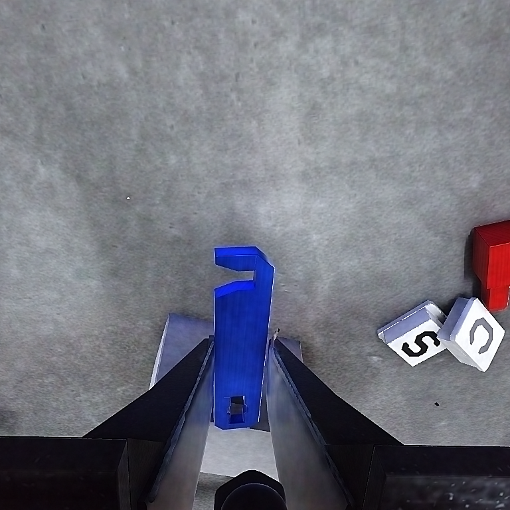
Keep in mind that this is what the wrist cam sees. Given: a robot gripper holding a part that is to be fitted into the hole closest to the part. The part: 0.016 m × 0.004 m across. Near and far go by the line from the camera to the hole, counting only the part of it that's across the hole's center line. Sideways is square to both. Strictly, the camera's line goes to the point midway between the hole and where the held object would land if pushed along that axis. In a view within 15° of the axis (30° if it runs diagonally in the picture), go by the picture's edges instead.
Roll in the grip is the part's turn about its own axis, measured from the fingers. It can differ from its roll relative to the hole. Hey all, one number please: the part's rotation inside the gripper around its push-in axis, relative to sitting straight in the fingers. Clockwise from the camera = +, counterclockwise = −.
-7.1°

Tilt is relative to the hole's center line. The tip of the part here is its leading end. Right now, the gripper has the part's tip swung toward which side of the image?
Right

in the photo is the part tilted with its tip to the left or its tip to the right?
right

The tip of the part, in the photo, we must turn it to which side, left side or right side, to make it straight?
left

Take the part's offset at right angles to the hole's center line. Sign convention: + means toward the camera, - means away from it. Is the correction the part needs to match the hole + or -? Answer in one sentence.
The correction is -.

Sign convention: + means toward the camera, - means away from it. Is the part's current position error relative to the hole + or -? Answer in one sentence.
The error is +.

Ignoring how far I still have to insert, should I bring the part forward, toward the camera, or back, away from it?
I should bring it back.

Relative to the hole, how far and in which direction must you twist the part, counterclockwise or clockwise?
Twist it 7.1° clockwise.
